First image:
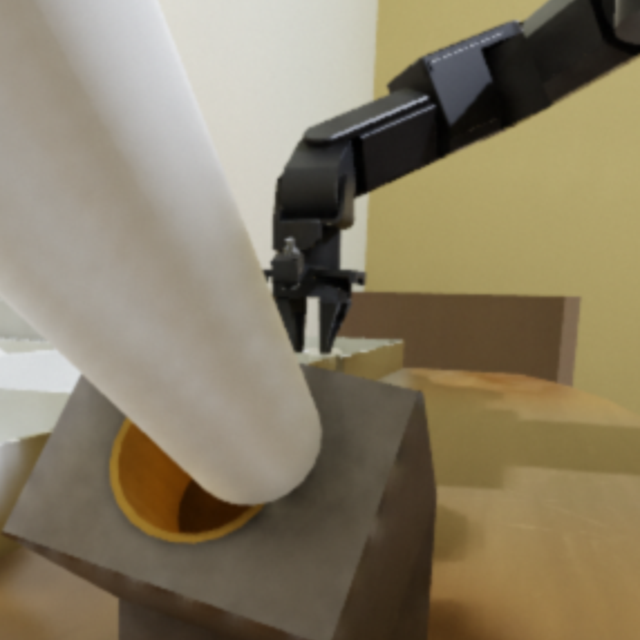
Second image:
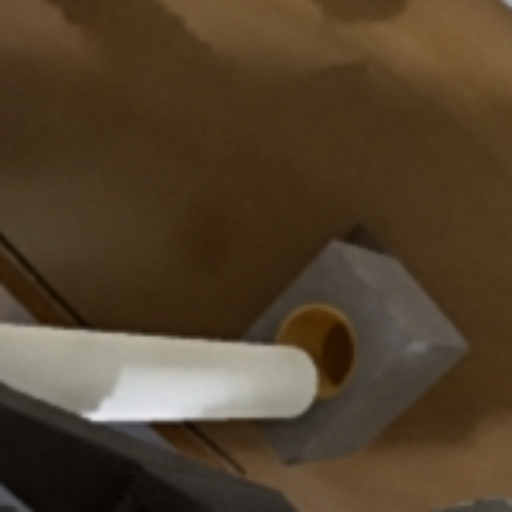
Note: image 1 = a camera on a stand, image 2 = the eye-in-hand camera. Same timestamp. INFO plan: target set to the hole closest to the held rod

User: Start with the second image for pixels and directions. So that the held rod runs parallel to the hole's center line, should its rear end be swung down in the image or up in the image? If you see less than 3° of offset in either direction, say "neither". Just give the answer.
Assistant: neither
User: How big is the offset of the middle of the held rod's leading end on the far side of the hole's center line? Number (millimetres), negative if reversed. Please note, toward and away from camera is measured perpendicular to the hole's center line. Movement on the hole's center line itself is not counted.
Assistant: 4.3
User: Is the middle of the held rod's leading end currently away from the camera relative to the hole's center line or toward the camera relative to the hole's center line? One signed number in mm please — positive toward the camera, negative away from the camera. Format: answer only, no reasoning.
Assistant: -4.3
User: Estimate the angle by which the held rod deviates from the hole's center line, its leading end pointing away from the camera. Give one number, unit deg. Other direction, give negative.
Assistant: -6
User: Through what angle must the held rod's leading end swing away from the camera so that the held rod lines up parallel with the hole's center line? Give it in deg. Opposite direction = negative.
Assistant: 6
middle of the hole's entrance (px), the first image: (196, 454)
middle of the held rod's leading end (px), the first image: (251, 436)
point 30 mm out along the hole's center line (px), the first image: (99, 336)
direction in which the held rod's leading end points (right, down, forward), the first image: [0.16, 0.30, 0.94]
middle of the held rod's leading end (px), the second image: (288, 381)
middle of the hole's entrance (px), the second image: (315, 352)
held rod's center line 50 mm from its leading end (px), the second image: (141, 377)
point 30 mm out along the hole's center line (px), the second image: (249, 347)
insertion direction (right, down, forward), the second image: [0.65, 0.09, 0.76]
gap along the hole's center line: 4.9 mm
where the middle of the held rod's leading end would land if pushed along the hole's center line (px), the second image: (298, 381)
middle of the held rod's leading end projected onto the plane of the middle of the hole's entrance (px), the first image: (261, 452)
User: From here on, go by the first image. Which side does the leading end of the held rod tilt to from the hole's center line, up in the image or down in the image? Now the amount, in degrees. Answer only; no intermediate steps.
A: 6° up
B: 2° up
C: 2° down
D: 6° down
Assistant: A
